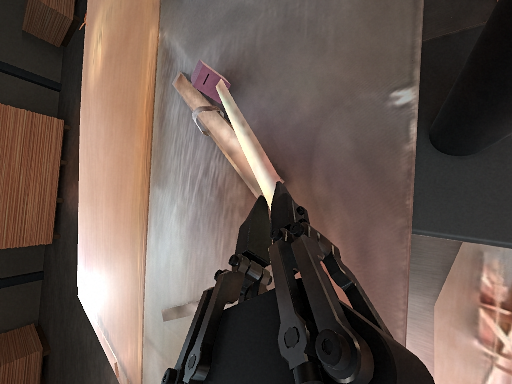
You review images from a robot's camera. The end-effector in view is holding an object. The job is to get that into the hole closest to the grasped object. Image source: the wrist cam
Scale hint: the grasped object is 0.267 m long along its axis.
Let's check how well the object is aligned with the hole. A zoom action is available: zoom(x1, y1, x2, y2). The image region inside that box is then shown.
zoom(170, 40, 270, 140)
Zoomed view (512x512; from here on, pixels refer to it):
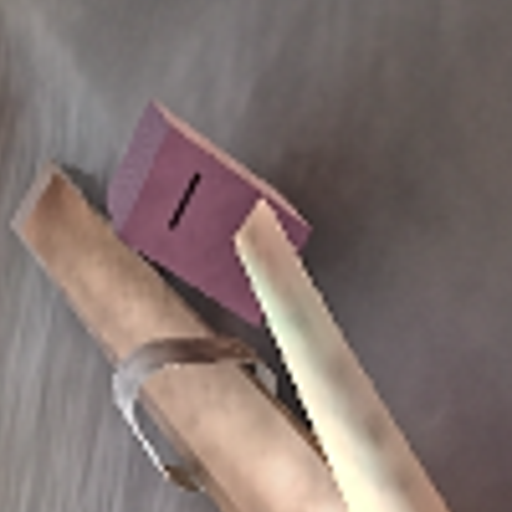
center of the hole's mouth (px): (184, 201)
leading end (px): (248, 218)
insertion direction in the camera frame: [-0.31, -0.63, 0.71]
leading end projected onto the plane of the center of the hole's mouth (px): (232, 198)
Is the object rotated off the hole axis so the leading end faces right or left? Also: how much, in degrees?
left, 5 degrees
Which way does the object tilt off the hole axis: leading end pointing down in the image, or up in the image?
up
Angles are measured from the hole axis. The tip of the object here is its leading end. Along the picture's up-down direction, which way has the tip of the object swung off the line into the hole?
Upward
